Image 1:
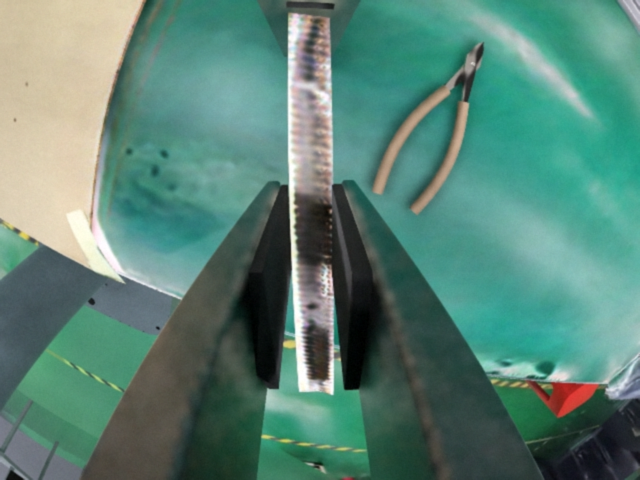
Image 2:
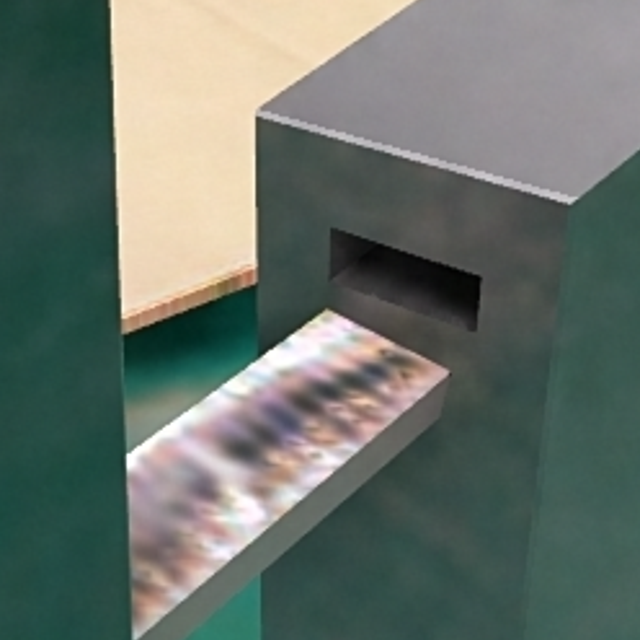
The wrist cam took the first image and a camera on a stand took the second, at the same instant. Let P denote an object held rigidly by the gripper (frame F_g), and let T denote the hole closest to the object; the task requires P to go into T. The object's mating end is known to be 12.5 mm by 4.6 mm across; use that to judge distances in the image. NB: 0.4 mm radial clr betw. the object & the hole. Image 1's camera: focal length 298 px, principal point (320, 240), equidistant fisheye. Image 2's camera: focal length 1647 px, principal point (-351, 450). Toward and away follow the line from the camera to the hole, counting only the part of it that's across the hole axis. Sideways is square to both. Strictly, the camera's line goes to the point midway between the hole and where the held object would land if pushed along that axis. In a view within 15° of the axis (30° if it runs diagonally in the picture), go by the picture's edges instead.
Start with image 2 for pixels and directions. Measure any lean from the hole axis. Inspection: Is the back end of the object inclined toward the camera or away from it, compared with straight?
The back end is inclined 7° toward the camera.

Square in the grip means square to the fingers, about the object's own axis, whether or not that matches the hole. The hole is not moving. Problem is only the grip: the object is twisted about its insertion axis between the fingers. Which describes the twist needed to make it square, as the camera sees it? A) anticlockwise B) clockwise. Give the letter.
A

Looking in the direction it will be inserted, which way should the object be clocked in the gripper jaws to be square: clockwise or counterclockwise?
Counterclockwise

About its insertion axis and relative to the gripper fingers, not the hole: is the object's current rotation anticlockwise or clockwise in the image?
clockwise

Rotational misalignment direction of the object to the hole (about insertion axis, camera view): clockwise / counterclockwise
clockwise

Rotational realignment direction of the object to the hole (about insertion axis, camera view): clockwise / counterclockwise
counterclockwise

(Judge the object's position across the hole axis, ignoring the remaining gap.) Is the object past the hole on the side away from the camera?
Yes

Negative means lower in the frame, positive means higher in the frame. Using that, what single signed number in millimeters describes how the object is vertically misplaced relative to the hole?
-4.3 mm
